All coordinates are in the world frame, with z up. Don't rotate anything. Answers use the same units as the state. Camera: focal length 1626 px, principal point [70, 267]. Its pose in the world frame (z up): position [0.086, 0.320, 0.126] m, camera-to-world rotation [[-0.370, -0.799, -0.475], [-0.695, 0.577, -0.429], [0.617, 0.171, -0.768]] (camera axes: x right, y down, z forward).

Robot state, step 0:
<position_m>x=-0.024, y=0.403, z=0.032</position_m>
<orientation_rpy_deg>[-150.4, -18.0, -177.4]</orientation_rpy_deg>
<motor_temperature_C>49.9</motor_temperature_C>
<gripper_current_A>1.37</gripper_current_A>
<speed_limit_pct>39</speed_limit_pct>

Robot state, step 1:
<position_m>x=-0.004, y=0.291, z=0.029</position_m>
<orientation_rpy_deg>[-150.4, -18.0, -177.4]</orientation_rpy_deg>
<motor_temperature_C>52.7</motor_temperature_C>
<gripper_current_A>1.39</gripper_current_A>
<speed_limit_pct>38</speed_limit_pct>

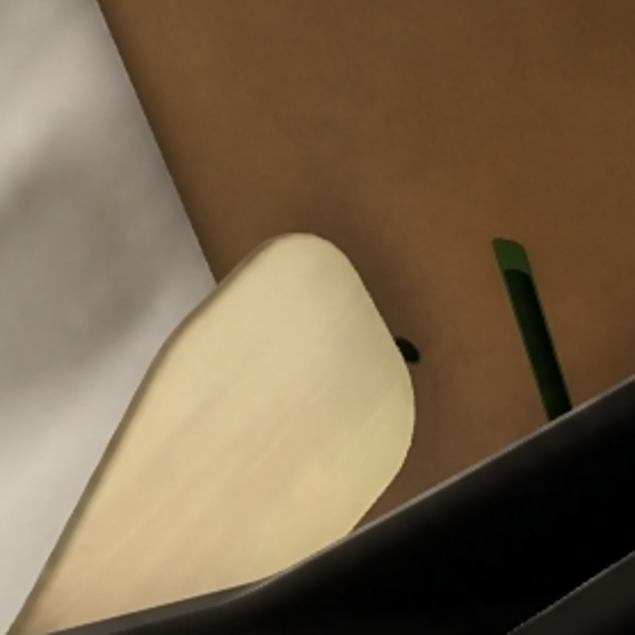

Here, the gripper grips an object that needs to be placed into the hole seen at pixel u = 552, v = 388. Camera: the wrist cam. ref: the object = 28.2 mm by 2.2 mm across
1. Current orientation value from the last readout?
[-150.4, -18.0, -177.4]
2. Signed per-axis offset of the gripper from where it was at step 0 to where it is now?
x=0.020, y=-0.112, z=-0.003
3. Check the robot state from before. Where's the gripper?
x=-0.004, y=0.291, z=0.029
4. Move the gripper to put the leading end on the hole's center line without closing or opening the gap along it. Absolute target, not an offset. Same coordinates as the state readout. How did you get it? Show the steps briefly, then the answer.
Now at x=-0.004, y=0.291, z=0.029
Move by x=-0.011, y=0.000, z=0.014
x: -0.004 - 0.011 = -0.015
y: 0.291 + 0.000 = 0.291
z: 0.029 + 0.014 = 0.043
So: x=-0.015, y=0.291, z=0.043
